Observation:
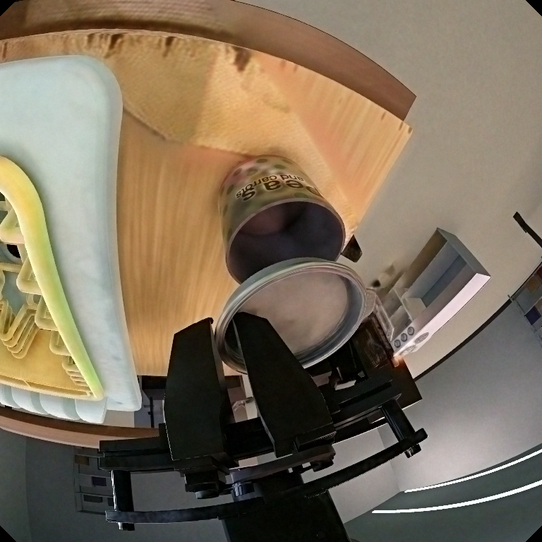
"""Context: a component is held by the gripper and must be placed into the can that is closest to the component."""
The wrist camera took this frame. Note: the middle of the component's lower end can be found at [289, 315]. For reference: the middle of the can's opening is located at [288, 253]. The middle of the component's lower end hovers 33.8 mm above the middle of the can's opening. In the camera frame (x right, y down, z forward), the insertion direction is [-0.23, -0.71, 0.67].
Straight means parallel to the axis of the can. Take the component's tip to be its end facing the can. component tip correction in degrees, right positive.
6
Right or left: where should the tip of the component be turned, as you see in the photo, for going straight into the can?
right
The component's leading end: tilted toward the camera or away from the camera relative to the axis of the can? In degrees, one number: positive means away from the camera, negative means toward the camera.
8
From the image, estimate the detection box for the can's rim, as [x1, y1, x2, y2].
[229, 202, 343, 292]
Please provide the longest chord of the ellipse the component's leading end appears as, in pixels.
138
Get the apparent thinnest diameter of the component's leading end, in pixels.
90
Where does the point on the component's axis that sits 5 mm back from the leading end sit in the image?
[293, 324]
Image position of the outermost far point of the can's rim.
[299, 287]
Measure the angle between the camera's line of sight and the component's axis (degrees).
51
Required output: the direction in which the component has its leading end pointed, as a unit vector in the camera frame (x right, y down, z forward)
[-0.28, -0.57, 0.77]
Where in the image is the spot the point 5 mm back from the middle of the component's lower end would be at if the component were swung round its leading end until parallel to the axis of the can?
[293, 325]
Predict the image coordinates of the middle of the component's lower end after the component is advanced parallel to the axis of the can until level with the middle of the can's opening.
[271, 261]
